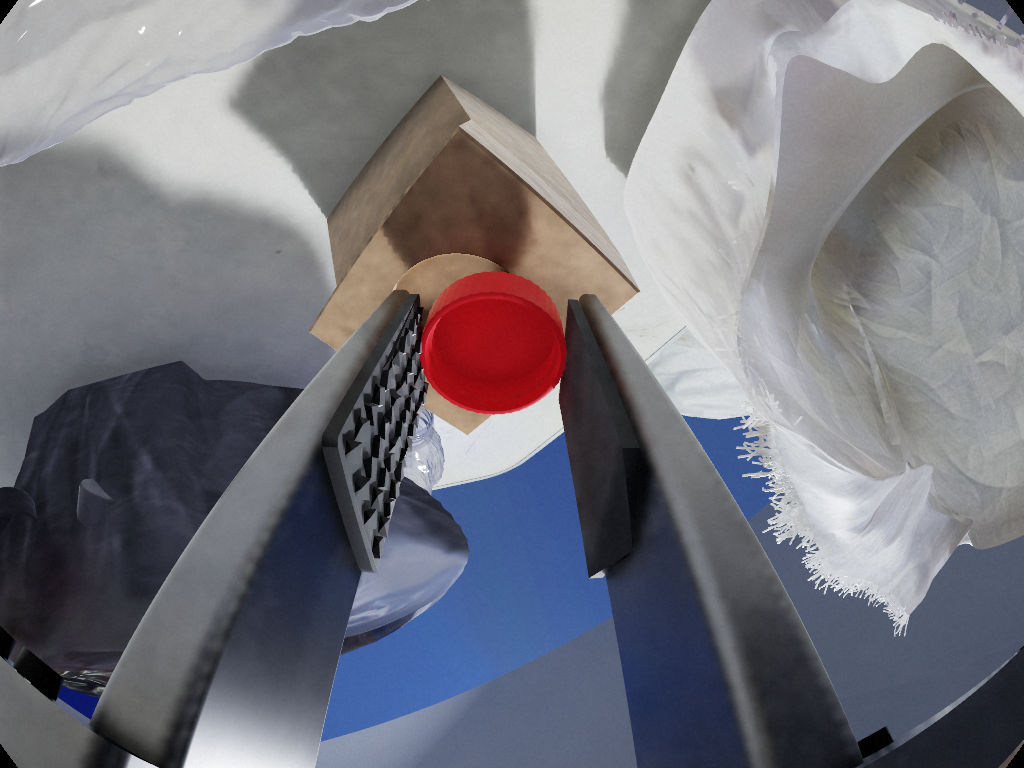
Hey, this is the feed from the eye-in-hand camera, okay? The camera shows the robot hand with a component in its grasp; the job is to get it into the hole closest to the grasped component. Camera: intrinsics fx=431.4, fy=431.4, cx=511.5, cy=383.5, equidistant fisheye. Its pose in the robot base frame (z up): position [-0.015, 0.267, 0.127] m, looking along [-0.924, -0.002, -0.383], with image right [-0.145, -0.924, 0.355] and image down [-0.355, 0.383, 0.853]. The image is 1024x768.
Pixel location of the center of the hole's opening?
(459, 322)

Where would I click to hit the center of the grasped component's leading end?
(494, 331)

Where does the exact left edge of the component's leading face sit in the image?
(428, 320)

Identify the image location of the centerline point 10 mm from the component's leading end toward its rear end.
(492, 355)

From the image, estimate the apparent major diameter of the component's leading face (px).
134 px

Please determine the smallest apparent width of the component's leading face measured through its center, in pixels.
115 px

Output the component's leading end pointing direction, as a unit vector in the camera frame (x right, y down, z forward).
[0.00, -0.61, 0.79]

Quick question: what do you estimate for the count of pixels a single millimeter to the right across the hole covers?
4.1

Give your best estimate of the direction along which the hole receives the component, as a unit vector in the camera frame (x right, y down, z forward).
[0.02, -0.62, 0.78]

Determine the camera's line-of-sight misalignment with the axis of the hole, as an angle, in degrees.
31°

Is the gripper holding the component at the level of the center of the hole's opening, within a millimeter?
no

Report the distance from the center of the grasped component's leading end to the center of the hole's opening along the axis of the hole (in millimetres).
6.9 mm

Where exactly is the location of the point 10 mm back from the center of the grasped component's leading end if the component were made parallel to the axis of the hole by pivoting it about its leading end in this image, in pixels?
(492, 356)

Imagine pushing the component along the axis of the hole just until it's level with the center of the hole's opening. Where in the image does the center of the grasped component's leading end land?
(496, 316)

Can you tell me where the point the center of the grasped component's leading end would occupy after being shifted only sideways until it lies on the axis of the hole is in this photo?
(455, 337)

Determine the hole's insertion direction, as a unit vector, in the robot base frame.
[-0.51, -0.26, -0.82]

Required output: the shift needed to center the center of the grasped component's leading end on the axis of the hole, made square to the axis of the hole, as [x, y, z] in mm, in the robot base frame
[-0.2, 8.7, -2.6]

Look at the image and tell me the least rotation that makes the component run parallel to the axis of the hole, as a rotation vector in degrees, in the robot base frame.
[-1, 0, 1]

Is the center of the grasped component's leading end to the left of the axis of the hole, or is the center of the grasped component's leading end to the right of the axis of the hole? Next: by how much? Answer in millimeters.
right, 8.5 mm

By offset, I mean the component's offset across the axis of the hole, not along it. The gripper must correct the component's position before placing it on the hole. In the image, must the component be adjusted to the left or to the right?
To the left

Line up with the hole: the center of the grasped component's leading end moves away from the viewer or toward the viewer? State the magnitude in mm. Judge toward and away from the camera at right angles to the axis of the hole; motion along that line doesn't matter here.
away, 3.4 mm

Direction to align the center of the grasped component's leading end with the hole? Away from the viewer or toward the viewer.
away

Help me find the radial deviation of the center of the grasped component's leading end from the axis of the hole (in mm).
9.1 mm
